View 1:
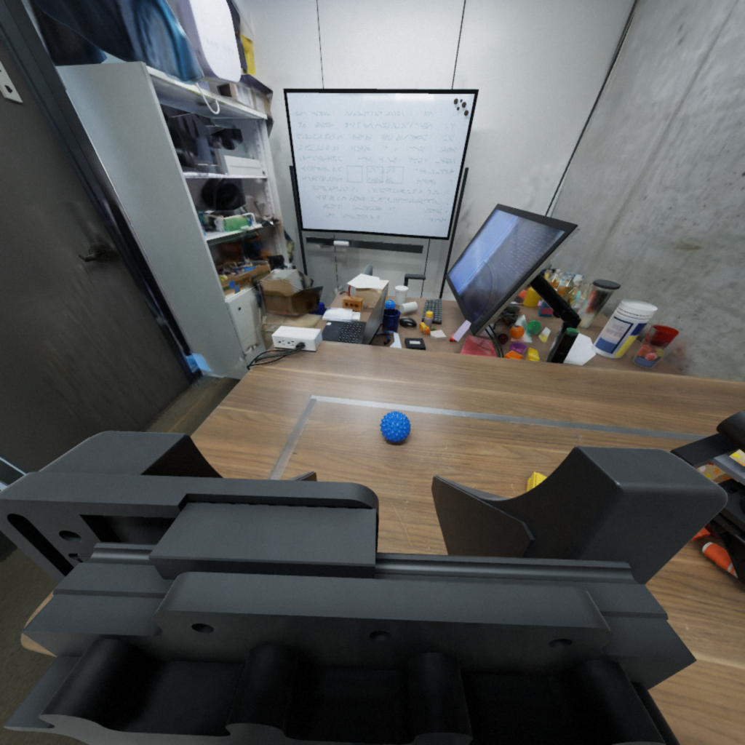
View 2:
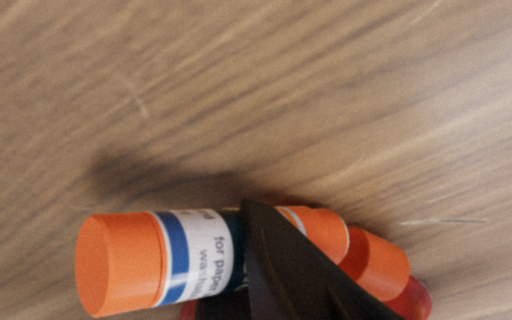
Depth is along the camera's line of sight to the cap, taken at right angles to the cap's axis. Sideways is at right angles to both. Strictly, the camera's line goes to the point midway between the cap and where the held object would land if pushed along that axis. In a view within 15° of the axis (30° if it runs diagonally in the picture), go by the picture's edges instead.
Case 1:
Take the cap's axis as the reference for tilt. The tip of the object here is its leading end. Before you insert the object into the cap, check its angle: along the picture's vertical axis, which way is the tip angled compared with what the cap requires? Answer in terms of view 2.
Up
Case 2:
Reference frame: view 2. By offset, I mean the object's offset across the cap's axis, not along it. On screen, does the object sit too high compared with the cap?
Yes
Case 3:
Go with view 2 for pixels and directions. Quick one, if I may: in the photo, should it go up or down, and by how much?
Down, 5 mm
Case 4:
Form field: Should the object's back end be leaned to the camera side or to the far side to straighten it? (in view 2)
The back end should be leaned 13° to the far side.
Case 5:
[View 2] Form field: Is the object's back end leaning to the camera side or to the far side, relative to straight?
The back end leans 13° to the camera side.
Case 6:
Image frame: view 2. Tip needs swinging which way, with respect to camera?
Toward the camera.
